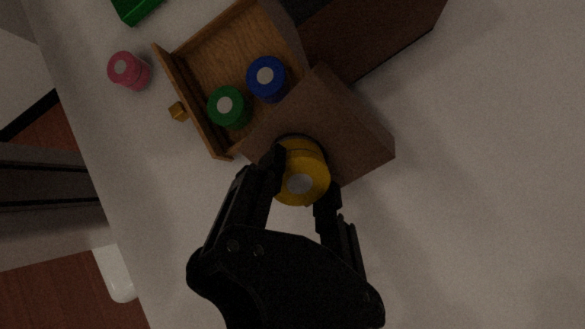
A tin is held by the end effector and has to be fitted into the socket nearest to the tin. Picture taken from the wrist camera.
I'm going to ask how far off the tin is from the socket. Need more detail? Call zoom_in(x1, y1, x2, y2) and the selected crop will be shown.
zoom_in(230, 90, 350, 210)
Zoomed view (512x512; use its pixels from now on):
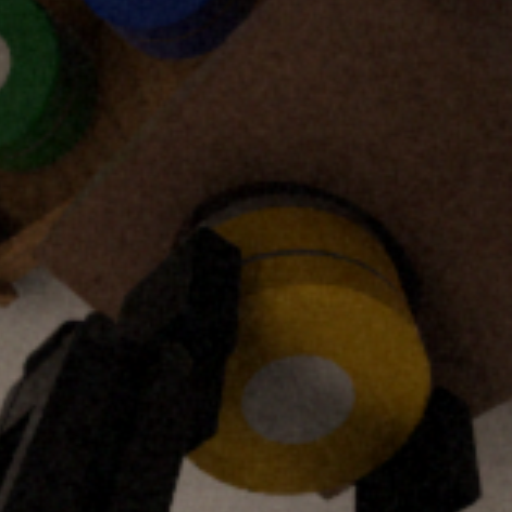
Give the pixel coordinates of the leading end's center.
(278, 296)
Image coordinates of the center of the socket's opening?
(291, 293)
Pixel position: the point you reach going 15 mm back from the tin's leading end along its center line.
(288, 350)
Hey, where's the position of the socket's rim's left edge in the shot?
(172, 242)
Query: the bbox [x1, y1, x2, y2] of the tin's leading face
[161, 193, 393, 387]
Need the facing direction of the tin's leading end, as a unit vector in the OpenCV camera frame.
[-0.10, -0.56, 0.82]
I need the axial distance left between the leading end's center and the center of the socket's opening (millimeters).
6.9
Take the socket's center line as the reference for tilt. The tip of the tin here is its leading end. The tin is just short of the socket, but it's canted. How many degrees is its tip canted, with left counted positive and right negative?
+18°
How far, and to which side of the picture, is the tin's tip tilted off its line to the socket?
18° to the left
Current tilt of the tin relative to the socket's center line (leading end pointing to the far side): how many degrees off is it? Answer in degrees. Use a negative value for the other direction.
11
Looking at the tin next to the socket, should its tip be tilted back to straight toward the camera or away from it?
Its tip should be tilted back toward the camera.
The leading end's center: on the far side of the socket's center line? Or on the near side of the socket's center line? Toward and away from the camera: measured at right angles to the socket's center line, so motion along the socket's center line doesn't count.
near side
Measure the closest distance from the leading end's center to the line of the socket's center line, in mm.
4.5
